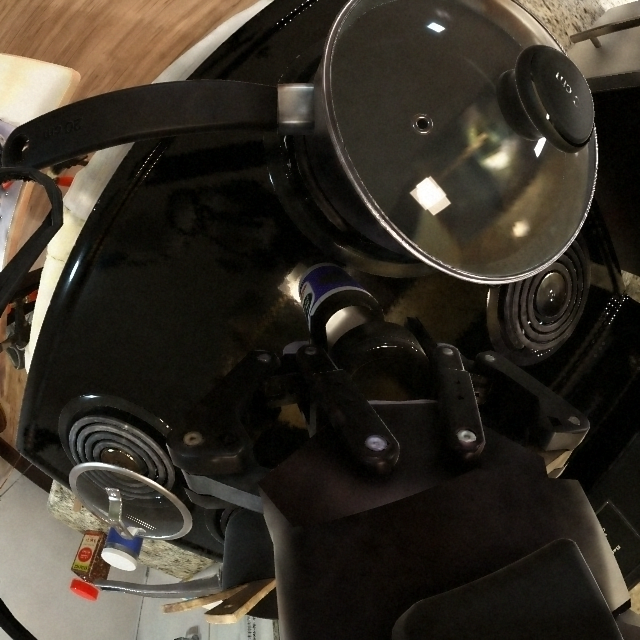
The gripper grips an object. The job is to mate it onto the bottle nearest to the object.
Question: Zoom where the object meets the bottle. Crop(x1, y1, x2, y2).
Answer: crop(270, 260, 450, 440)
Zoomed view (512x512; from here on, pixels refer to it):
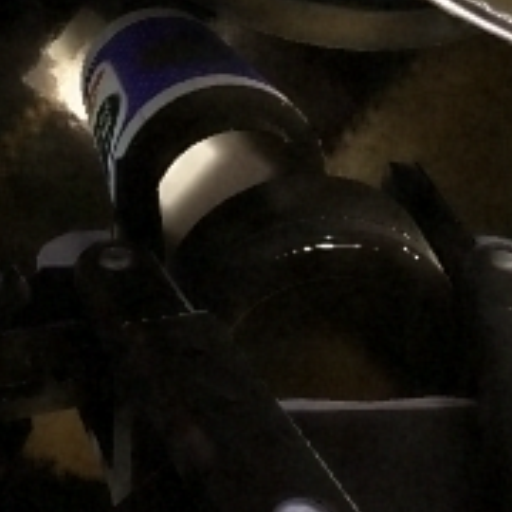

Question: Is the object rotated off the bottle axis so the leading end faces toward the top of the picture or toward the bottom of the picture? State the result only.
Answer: up

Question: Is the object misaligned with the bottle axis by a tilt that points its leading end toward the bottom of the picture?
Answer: no

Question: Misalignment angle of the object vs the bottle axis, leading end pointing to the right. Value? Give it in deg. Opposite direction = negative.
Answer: 5.8

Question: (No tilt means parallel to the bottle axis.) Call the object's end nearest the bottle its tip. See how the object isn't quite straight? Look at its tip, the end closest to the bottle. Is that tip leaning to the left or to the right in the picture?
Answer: Right

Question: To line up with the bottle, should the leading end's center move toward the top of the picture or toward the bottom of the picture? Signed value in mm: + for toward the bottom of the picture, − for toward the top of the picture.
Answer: 0.1

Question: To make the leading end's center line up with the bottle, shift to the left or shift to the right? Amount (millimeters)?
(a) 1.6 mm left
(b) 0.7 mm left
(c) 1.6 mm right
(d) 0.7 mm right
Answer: a
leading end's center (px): [297, 294]
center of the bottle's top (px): [237, 213]
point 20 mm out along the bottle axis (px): [264, 258]
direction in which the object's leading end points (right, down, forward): [-0.04, -0.45, 0.89]
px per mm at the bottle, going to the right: 5.0
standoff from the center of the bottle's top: 34.0 mm
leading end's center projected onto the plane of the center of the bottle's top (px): [245, 212]
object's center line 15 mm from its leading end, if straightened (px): [327, 342]
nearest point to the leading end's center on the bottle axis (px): [287, 296]
